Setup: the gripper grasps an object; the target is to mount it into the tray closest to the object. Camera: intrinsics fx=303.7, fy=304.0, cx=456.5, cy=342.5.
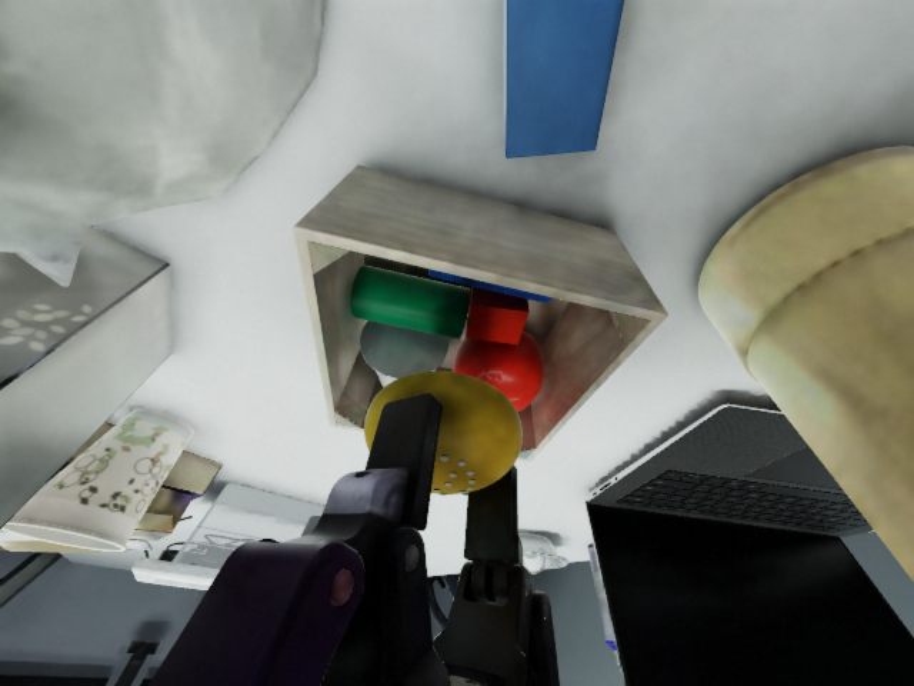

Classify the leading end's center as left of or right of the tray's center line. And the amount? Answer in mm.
2.5 mm left

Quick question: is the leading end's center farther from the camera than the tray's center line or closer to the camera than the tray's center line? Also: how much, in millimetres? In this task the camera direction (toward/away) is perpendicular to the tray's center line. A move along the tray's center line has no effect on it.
1.4 mm farther

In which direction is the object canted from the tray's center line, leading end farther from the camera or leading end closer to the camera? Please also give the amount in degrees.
8.4° farther

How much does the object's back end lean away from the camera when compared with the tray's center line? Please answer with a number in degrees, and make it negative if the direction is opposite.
-8.4

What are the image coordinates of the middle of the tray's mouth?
[454, 386]

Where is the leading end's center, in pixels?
[444, 423]

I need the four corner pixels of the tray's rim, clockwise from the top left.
[307, 239], [655, 320], [526, 457], [335, 424]

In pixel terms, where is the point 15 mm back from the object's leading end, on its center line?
[440, 454]

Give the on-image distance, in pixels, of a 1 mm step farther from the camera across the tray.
1.2

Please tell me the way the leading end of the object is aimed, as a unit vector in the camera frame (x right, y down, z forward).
[0.07, -0.61, 0.79]

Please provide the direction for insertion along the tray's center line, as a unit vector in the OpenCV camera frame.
[0.08, -0.71, 0.69]

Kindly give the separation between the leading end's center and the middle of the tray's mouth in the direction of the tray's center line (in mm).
19.8

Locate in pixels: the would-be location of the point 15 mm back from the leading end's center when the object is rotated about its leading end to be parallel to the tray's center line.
[440, 457]

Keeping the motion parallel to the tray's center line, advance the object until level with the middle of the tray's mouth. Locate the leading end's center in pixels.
[448, 387]

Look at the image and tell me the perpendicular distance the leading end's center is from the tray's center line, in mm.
2.9
